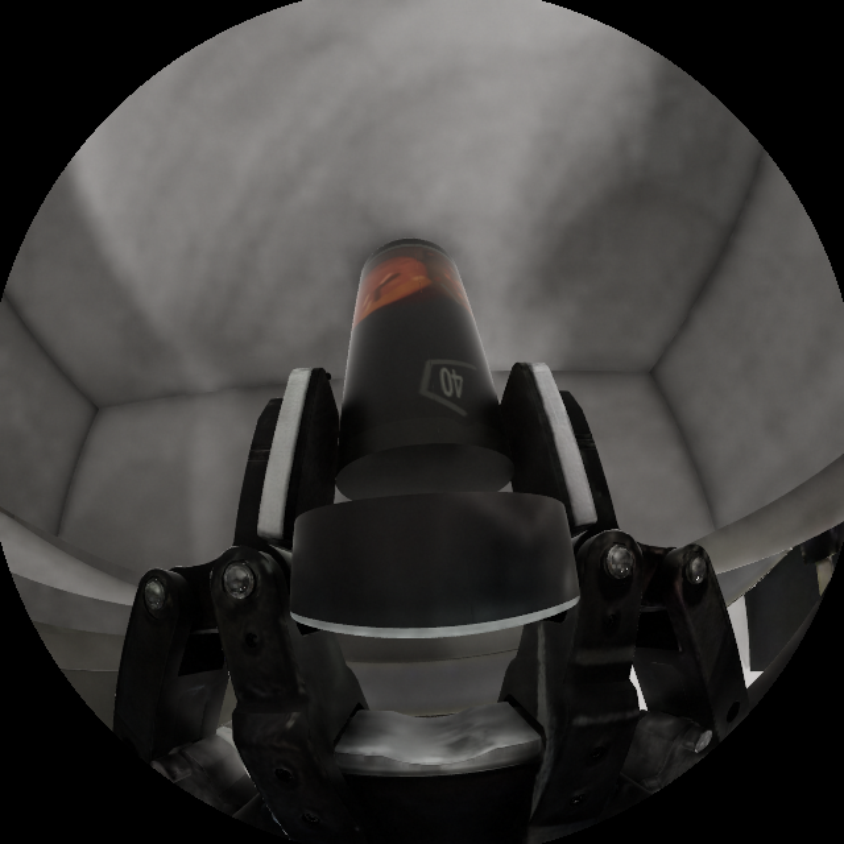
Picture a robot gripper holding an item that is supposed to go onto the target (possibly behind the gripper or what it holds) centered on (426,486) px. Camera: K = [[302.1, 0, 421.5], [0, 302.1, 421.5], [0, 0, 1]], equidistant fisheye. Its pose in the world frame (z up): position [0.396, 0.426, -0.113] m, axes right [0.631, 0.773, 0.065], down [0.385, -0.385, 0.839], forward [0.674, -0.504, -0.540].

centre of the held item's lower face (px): [430, 533]
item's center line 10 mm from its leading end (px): [434, 598]
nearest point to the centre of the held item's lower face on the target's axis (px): [431, 550]
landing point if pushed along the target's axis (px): [424, 450]

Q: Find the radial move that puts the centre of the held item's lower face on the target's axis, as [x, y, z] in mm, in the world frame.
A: [14.3, -11.0, 0.0]

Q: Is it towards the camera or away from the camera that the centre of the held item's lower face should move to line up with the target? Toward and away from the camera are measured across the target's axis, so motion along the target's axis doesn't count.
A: away

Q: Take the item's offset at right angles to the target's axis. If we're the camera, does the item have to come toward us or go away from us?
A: away from us

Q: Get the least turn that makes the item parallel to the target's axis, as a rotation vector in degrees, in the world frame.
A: [-2, 0, 0]

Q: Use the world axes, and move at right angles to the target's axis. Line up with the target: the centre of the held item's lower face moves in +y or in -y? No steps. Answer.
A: -y

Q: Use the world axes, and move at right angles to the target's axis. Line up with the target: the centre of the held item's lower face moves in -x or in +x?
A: +x
